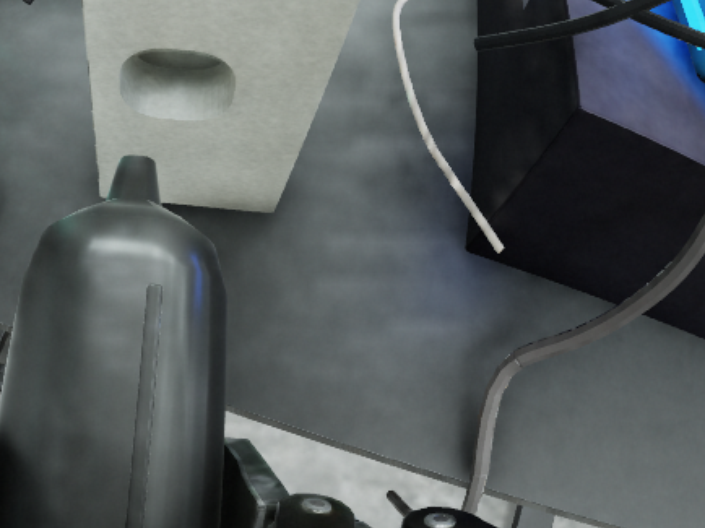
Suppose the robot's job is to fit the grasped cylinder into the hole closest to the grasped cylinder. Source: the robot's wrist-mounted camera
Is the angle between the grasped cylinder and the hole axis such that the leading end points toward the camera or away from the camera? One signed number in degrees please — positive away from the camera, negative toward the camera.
3
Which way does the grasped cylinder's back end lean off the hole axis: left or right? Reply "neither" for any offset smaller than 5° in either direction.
neither
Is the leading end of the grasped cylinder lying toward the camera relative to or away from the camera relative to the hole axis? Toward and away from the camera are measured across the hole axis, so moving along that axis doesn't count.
toward
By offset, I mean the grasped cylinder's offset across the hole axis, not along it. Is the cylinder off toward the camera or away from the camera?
toward the camera
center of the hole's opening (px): (176, 86)
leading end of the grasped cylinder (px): (137, 165)
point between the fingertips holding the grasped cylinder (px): (106, 468)
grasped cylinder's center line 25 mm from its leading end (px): (128, 253)
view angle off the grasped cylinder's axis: 55°
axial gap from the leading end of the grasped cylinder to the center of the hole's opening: 29.0 mm
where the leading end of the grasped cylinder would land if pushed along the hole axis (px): (147, 78)
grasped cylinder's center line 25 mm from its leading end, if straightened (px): (127, 255)
